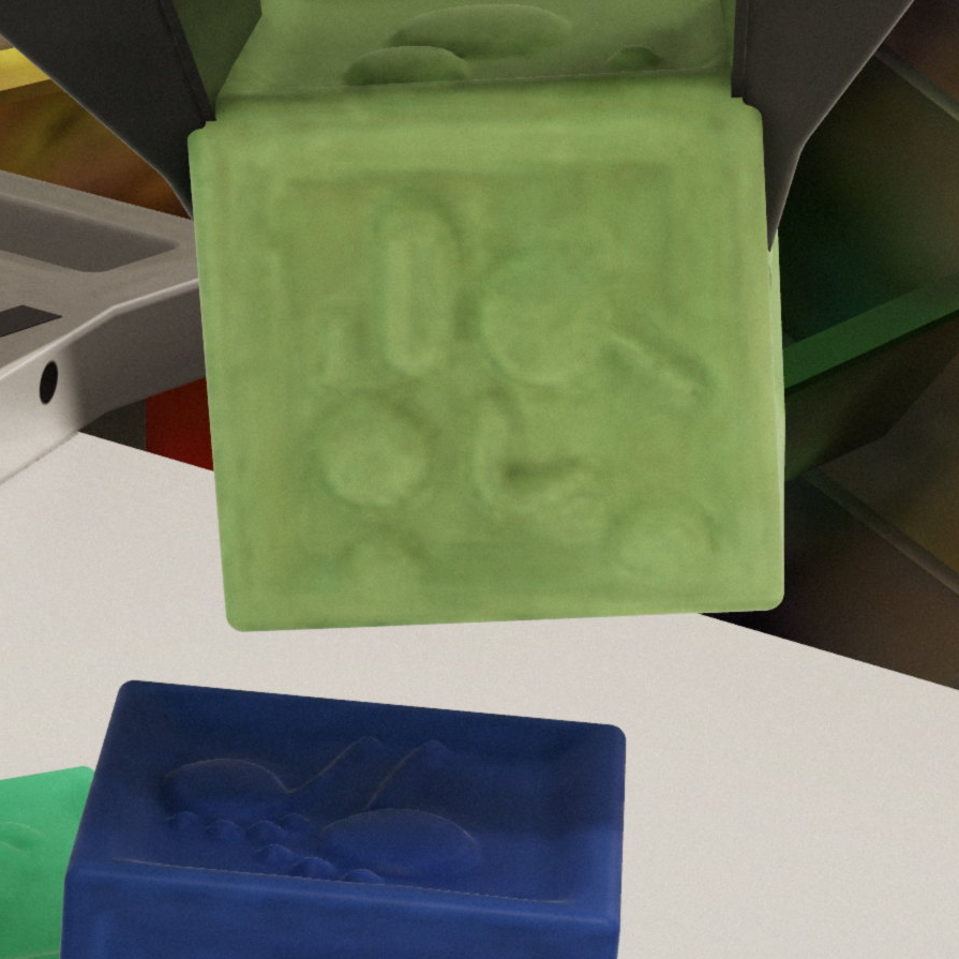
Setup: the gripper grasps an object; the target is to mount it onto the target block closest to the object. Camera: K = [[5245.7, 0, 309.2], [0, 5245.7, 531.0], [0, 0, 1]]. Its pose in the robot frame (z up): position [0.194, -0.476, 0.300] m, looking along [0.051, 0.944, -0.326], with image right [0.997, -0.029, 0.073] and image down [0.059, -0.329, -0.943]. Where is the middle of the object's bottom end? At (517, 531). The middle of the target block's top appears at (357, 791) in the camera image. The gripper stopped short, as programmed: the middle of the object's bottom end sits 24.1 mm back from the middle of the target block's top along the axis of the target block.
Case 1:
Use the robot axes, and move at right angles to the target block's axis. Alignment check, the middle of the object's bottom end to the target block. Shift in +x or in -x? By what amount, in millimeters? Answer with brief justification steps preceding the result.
Move right ≈ -13.7 mm, along [1.00, -0.08, 0.00]
Move away from the camera ≈ -14.1 mm, along [0.08, 1.00, 0.00]
x: -13.7 × 1.0 + -14.1 × 0.08 = -14.8 mm
Final answer: -x, 14.8 mm
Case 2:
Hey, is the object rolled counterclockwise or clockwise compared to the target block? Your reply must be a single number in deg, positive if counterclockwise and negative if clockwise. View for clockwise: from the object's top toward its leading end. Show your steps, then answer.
Across its leading end, its midline runs from (252, 541) to (785, 521)
Matched to the target block, that would run from (252, 543) to (785, 519)
So it's rolled about 1° clockwise
Final answer: -1
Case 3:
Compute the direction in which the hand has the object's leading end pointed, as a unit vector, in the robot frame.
[0.14, 0.00, -0.99]
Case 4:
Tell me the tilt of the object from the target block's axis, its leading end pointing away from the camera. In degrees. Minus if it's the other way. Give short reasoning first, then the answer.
If it were straight, the object would be seen about 71° from end-on
It's seen about 70° from end-on
Its top leans 71 - 70 = 1° towards the camera, so its leading end points away from the camera
Final answer: 1
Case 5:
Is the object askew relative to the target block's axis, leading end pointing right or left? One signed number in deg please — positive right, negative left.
8
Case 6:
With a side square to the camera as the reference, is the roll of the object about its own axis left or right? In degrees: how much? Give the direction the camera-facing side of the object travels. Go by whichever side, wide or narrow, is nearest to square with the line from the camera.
left, 4 degrees
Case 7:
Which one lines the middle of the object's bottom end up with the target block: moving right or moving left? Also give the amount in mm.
left, 13.7 mm
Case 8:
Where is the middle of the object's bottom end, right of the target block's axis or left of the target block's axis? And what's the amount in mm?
right, 13.7 mm
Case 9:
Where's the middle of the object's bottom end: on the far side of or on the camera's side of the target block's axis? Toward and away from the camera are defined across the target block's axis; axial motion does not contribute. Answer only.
far side
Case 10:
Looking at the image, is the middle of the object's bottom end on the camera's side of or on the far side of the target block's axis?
far side
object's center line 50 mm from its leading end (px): (488, 51)
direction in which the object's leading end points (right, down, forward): [0.07, 0.94, 0.33]
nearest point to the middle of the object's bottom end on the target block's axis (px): (376, 565)
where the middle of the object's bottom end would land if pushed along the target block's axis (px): (497, 752)
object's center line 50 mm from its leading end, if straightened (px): (561, 50)
